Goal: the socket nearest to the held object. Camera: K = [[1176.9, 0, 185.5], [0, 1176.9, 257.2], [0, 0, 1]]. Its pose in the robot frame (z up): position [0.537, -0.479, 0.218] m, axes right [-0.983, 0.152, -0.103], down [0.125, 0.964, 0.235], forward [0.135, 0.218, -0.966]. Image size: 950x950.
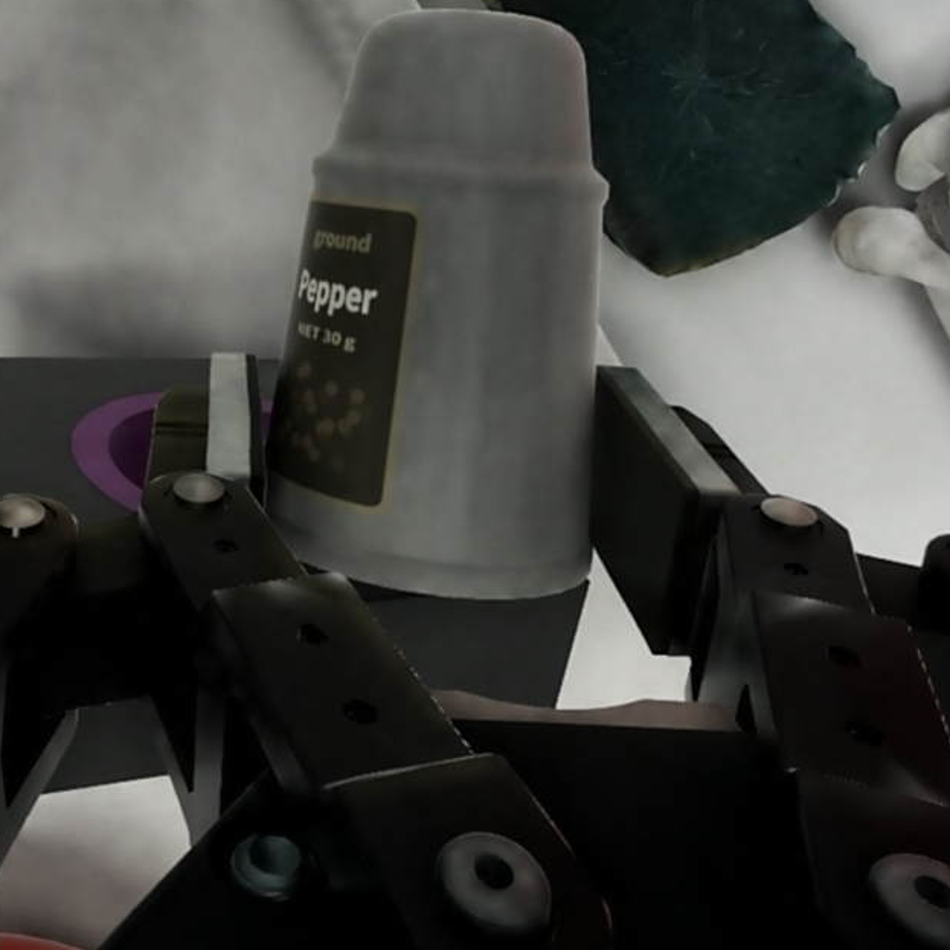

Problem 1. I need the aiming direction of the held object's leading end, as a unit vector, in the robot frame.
[0.23, 0.96, 0.17]
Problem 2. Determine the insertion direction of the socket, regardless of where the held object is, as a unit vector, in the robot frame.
[0.31, 0.95, 0.00]
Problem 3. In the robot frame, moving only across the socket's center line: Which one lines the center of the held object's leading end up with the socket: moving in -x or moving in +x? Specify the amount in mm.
+x, 22.3 mm
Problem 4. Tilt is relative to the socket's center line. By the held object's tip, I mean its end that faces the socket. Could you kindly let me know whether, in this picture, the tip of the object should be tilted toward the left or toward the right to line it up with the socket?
The tip should be tilted toward the left.
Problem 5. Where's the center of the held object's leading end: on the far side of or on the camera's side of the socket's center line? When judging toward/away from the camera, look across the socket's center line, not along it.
Camera's side
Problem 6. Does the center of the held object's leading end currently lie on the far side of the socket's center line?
No
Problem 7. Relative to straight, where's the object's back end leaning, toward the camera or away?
It's leaning away from the camera.
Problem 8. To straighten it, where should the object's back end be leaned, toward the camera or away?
It should be leaned toward the camera.
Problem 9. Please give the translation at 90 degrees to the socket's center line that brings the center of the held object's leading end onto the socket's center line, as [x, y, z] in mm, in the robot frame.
[22.3, -7.2, -27.5]
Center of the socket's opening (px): x=251, y=462
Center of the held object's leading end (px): x=416, y=537
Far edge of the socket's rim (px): x=270, y=412
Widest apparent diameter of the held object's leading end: 344 px
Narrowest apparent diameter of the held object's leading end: 99 px
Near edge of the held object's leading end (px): x=417, y=594
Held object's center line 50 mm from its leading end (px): x=456, y=175
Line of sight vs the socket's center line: 66°
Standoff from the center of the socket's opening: 5.7 mm
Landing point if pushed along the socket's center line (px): x=407, y=573
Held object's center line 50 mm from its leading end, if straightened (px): x=497, y=185
